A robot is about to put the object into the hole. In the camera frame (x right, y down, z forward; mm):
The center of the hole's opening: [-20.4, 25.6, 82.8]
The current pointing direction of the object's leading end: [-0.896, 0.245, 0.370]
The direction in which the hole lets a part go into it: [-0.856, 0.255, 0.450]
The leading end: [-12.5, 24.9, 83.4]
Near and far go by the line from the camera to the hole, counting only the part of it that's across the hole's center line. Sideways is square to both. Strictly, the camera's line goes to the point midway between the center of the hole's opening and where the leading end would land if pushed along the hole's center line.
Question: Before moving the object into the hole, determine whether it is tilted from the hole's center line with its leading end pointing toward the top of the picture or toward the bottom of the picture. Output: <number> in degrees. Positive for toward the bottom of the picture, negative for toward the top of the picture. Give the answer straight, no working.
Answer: 0

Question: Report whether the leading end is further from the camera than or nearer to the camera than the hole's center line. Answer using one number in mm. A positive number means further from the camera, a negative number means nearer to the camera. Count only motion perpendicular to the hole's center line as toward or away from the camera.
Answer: 4.3

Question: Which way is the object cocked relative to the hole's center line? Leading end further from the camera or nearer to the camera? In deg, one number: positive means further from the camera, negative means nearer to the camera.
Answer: -5
